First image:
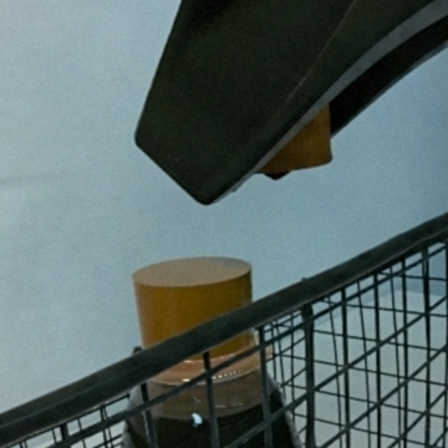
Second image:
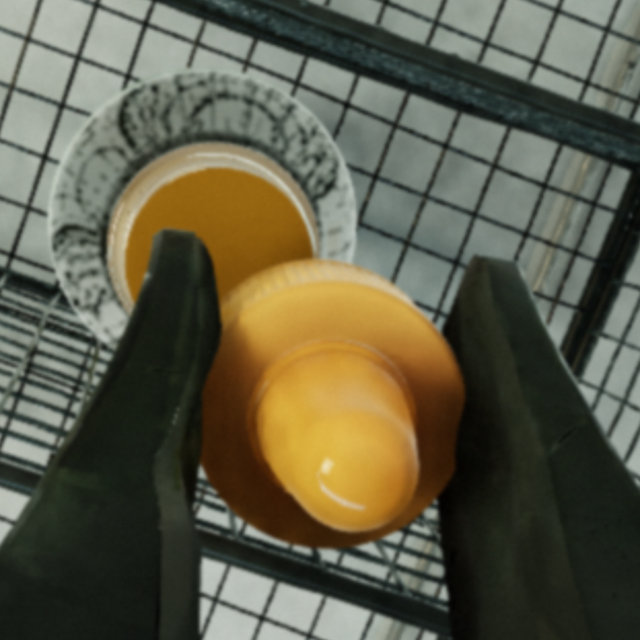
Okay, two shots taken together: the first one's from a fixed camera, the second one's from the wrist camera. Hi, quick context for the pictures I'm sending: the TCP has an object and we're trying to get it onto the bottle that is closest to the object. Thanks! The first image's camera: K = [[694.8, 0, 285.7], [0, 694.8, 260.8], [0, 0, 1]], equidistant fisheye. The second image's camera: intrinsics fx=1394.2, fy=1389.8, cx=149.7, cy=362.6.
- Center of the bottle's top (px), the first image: [191, 270]
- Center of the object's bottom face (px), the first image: [260, 165]
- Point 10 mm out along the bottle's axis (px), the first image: [187, 223]
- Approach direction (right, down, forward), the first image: [0.06, 0.97, 0.23]
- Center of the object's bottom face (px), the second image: [314, 385]
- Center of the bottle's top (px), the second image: [218, 262]
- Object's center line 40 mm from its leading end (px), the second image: [352, 465]
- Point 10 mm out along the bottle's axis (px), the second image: [222, 270]
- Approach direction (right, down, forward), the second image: [0.00, -0.17, 0.99]
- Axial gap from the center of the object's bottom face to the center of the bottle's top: 20.3 mm
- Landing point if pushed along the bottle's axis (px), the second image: [297, 358]
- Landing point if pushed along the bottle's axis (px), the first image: [266, 258]
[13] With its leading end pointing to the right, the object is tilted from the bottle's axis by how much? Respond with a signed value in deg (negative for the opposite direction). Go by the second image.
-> 1.3
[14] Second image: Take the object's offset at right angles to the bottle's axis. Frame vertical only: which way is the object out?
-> Toward the bottom
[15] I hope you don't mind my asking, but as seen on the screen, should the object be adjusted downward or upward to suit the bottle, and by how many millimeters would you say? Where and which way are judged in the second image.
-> Upward, 12.9 mm
